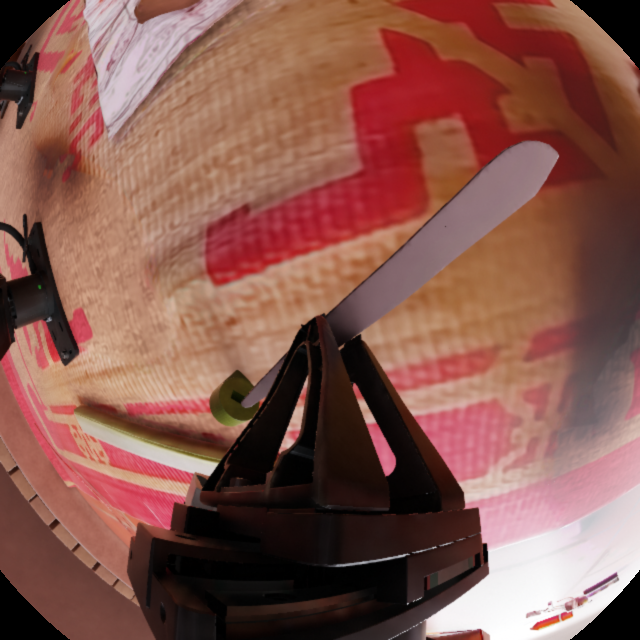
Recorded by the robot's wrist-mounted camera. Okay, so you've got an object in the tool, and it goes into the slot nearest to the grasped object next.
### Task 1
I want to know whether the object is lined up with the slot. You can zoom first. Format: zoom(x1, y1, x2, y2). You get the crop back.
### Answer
zoom(220, 360, 320, 460)
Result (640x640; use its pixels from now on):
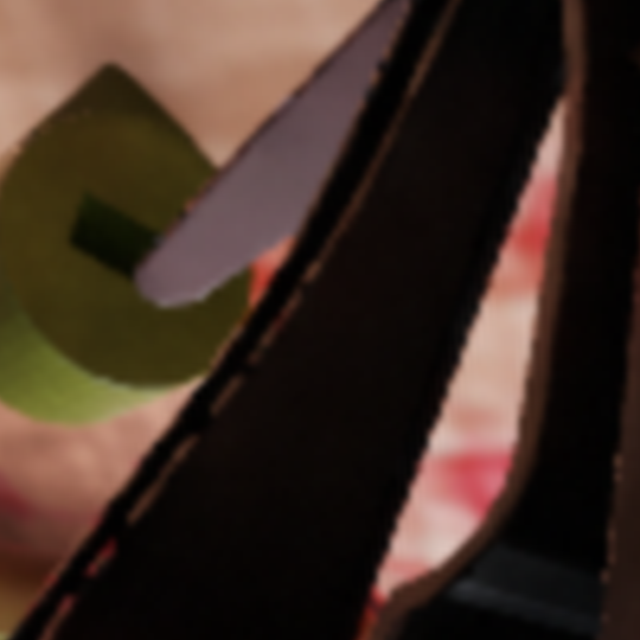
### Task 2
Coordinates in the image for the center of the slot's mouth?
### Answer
[130, 248]
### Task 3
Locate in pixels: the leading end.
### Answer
[149, 295]
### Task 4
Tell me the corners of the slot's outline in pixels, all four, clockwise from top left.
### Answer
[84, 190], [194, 254], [176, 305], [64, 242]
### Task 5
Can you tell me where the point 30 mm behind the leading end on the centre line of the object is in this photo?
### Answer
[312, 168]
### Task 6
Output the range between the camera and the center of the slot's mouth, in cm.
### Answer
17.7 cm
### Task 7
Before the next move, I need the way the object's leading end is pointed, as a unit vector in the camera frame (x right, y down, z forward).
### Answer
[-0.64, 0.57, 0.52]
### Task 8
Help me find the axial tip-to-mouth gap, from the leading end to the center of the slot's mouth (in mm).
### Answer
2.1 mm
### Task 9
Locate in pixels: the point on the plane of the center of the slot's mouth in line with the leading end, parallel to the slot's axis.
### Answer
[139, 301]
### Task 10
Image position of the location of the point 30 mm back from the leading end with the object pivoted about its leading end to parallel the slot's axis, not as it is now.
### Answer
[319, 201]
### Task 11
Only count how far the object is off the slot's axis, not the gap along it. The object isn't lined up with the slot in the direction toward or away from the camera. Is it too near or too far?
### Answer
Too near
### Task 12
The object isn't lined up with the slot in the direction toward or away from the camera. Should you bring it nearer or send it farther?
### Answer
Farther
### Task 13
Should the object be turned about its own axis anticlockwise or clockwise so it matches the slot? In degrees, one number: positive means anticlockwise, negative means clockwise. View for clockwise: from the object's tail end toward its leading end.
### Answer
-6
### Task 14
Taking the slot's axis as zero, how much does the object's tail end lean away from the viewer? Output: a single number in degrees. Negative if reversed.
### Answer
3
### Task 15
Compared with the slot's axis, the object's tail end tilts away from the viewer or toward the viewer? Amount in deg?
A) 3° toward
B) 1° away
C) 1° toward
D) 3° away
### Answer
D
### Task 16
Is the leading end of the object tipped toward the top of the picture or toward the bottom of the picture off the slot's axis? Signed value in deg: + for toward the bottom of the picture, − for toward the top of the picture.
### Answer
5
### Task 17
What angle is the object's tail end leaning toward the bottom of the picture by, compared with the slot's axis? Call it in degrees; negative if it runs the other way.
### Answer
-5
